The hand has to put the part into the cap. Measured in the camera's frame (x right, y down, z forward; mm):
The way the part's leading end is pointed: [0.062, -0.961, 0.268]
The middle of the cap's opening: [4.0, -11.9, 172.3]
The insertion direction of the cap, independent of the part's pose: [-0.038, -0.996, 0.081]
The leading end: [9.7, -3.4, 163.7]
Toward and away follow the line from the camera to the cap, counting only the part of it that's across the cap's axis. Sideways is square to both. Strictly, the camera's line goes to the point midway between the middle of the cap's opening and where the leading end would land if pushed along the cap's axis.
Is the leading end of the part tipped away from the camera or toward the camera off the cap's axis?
away
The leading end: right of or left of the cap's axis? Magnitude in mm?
right, 6 mm
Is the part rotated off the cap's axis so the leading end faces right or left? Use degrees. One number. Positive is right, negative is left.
+5
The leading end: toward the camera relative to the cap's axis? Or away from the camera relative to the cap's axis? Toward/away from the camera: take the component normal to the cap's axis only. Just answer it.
toward
